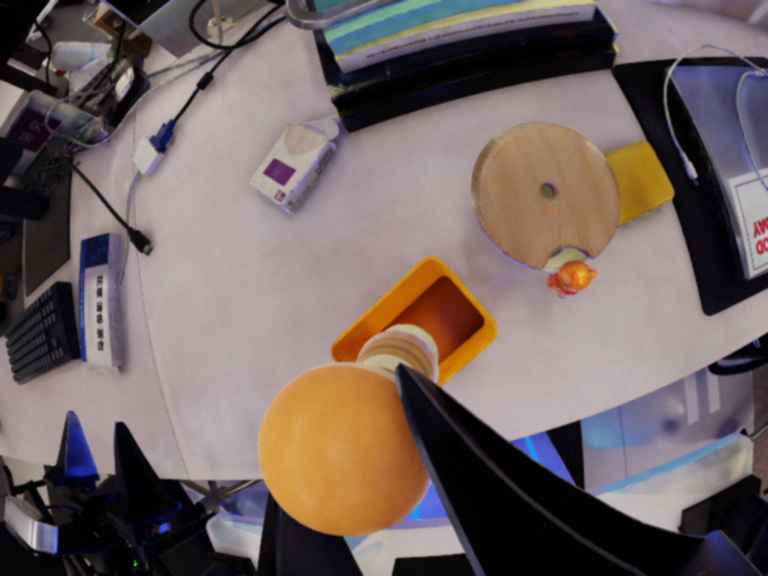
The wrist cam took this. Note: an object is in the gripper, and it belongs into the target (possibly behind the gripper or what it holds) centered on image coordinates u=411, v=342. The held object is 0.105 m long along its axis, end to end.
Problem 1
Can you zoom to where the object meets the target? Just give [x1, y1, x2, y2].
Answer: [260, 170, 630, 540]
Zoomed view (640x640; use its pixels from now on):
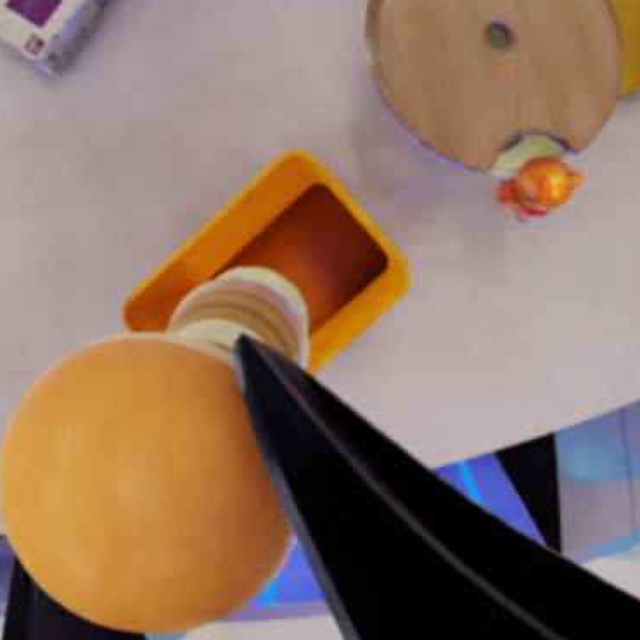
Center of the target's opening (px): x=261, y=297
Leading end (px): x=252, y=320
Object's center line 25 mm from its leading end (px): x=233, y=352
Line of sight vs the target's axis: 11 degrees
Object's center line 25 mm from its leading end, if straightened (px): x=233, y=336
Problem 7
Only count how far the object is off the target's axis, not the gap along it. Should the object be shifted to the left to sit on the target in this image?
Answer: Yes
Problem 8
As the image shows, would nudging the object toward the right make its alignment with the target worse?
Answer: Yes
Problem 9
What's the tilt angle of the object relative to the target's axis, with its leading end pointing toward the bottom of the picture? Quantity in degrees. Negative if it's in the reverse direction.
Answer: -9
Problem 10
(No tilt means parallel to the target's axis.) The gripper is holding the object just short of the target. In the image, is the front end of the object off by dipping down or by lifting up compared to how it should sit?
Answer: up
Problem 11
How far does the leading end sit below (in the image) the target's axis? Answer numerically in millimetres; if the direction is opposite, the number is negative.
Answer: 2.5
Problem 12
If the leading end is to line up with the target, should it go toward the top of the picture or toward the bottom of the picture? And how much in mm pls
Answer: 2.5 mm up
